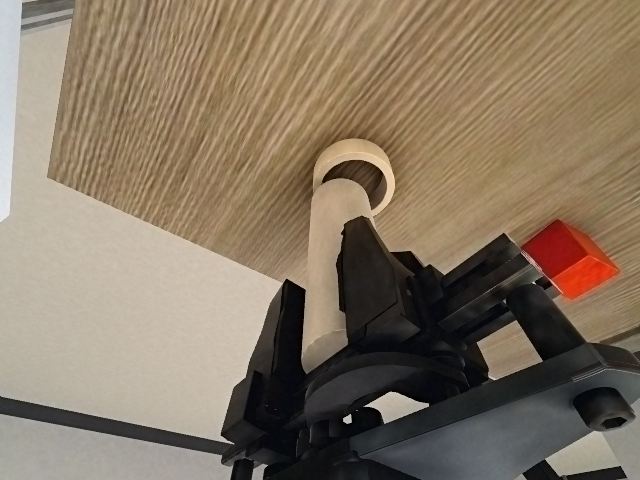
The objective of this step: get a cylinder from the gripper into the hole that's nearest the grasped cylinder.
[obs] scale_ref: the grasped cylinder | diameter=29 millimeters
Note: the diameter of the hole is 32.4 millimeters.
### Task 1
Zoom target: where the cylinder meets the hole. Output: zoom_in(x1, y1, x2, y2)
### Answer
zoom_in(260, 120, 420, 280)
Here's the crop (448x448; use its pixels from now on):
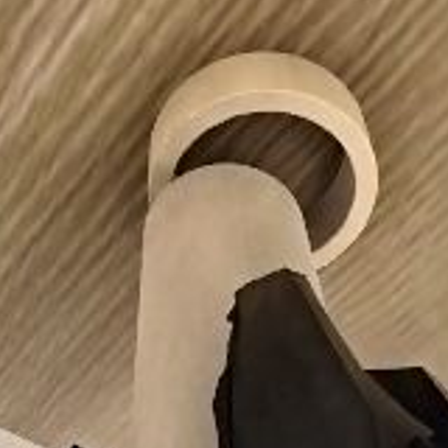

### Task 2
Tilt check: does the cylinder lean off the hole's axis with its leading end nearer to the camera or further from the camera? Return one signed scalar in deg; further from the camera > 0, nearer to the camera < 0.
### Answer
7

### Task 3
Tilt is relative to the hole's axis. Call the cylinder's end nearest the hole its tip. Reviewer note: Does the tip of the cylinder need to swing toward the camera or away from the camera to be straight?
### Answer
The tip needs to swing 7° toward the camera.

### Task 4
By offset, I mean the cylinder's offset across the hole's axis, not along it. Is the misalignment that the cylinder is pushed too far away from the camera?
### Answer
Yes

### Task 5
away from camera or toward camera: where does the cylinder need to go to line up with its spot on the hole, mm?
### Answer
toward camera, 6 mm

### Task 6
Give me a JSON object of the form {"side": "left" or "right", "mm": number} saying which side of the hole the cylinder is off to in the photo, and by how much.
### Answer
{"side": "left", "mm": 7}

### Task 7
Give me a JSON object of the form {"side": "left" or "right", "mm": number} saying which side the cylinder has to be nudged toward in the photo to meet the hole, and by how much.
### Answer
{"side": "right", "mm": 7}

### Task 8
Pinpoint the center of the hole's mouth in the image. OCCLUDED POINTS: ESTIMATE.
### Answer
(262, 195)

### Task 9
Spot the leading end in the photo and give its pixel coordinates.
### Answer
(223, 237)

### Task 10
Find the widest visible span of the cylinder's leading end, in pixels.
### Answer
161 px

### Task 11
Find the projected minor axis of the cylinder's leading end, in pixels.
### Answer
141 px

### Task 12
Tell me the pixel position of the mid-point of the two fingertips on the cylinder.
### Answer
(214, 419)

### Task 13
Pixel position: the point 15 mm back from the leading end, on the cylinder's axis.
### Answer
(227, 280)

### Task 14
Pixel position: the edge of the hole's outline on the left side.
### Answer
(170, 204)

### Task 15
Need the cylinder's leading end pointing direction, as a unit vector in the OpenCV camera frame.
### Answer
[0.01, -0.57, 0.82]

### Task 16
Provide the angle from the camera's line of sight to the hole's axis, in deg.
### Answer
34°

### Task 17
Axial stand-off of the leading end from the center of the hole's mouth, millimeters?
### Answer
3 mm

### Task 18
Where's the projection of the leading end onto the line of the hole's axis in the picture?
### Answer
(263, 204)

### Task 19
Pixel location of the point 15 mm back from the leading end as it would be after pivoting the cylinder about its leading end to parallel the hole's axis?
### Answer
(226, 290)

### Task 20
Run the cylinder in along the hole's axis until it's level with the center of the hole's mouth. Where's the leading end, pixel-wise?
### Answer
(223, 228)
